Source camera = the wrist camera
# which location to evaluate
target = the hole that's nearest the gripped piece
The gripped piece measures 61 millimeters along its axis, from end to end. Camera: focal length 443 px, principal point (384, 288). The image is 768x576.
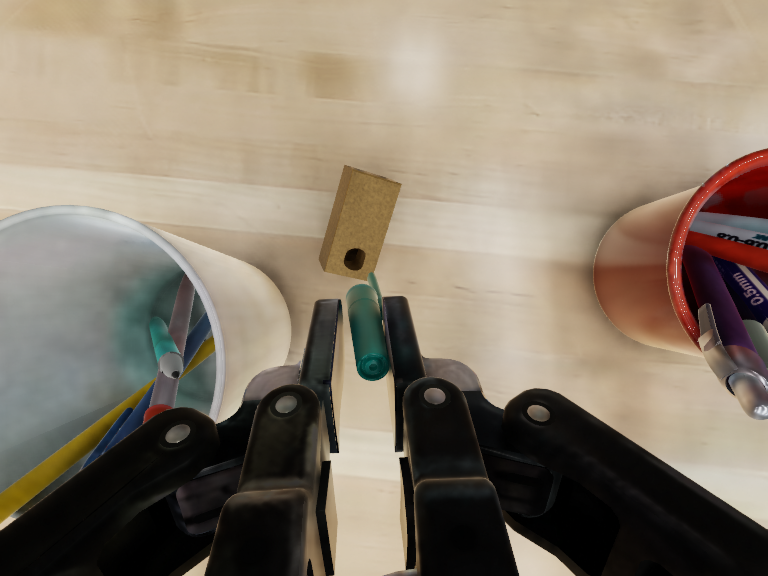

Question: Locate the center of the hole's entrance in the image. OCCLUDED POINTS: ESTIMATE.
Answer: (354, 259)

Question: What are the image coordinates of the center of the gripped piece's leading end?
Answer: (370, 275)

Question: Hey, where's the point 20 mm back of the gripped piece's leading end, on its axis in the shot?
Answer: (375, 298)

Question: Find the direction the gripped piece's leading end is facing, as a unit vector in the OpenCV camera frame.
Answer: [-0.10, -0.38, 0.92]

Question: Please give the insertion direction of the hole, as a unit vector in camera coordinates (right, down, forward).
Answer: [-0.26, -0.35, 0.90]

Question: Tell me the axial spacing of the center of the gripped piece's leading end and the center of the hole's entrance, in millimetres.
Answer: 32.5

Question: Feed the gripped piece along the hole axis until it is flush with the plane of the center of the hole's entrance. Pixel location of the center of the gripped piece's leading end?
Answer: (352, 251)

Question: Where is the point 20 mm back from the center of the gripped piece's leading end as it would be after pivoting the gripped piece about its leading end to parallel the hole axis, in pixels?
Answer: (385, 296)

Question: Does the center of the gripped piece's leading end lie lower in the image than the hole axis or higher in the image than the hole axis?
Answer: higher

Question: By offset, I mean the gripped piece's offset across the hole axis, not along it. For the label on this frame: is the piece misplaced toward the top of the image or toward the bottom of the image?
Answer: Top

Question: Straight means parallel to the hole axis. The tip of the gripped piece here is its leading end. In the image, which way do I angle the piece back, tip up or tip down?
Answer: Tip down

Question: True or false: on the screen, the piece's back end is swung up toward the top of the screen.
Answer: False
